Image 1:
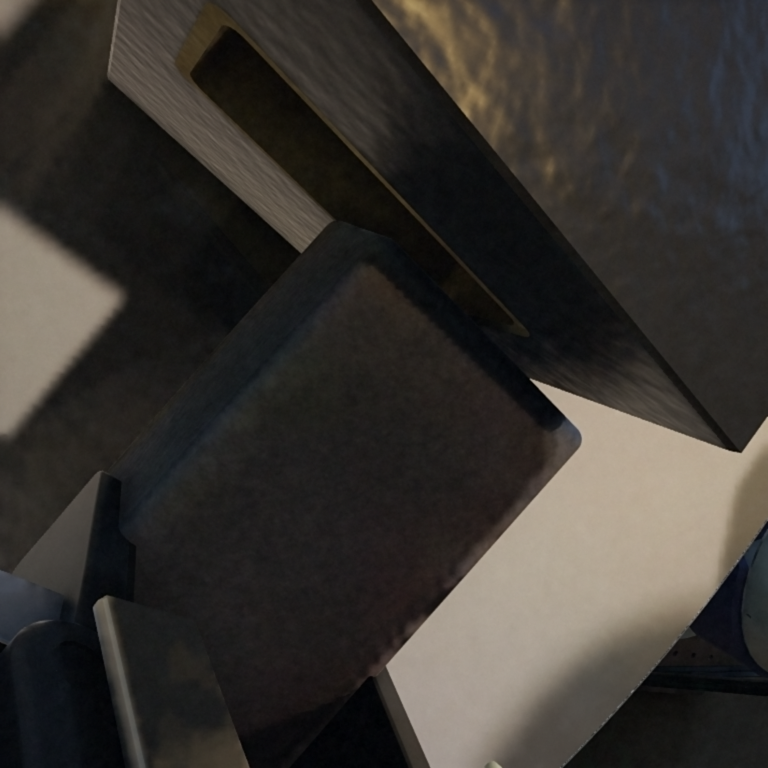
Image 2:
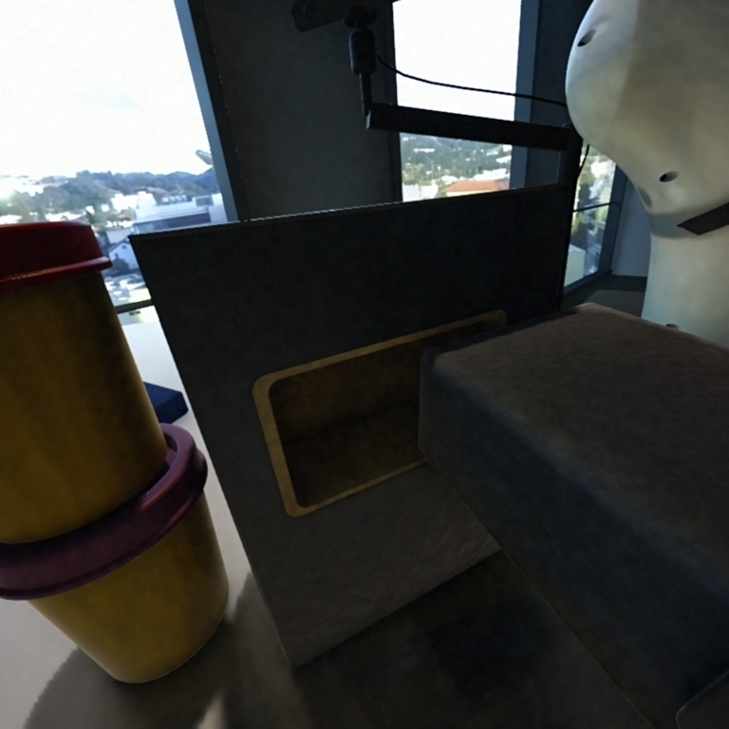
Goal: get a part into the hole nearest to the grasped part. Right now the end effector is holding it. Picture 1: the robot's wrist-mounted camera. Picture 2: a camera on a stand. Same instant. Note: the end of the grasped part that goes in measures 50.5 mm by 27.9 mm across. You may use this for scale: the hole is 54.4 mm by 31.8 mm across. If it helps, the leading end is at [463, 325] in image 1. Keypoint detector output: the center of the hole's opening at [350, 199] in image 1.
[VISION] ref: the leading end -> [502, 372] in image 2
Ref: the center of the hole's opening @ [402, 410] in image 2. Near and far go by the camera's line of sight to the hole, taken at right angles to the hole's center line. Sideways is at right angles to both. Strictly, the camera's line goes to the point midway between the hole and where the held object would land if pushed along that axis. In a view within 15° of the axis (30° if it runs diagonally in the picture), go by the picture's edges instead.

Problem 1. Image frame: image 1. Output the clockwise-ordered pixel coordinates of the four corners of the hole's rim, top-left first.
[226, 18], [520, 327], [421, 302], [186, 75]
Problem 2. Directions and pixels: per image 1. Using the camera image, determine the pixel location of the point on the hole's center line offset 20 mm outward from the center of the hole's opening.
[266, 304]
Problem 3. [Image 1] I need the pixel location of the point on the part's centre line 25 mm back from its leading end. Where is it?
[362, 438]
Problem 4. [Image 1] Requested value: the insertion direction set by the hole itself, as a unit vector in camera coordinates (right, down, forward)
[0.61, -0.79, 0.08]
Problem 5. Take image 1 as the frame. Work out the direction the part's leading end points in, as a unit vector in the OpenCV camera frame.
[0.66, -0.75, -0.02]
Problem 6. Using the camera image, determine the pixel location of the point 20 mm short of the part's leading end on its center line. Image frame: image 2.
[576, 419]
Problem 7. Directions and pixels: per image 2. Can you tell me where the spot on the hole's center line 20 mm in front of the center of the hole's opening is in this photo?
[460, 461]
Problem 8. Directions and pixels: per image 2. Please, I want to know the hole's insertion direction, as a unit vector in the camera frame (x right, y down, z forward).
[-0.42, -0.34, 0.84]
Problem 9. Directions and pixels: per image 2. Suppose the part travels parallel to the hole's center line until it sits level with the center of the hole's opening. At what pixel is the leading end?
[496, 369]
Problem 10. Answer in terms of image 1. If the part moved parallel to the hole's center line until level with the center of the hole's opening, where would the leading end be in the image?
[471, 315]
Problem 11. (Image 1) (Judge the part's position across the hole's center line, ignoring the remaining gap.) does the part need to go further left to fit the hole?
yes
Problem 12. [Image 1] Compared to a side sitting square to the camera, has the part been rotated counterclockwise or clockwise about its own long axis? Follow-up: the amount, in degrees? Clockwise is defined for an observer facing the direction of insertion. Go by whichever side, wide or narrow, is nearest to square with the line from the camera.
clockwise, 29 degrees
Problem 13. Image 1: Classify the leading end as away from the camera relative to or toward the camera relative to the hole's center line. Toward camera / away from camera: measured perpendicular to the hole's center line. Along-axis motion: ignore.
away
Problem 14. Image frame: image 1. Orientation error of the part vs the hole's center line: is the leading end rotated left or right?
right
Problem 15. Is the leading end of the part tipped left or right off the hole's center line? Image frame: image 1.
right
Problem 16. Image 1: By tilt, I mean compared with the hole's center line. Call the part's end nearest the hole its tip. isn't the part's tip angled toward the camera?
yes
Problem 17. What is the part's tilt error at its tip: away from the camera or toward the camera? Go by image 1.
The tip is off by 6° toward the camera.
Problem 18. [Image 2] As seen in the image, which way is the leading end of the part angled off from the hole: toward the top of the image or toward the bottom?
top
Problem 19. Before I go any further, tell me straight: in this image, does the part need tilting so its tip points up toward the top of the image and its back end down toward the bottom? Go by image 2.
No
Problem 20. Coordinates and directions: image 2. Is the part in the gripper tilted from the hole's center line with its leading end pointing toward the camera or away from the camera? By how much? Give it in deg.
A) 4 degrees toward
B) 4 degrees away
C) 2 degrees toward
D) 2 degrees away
A
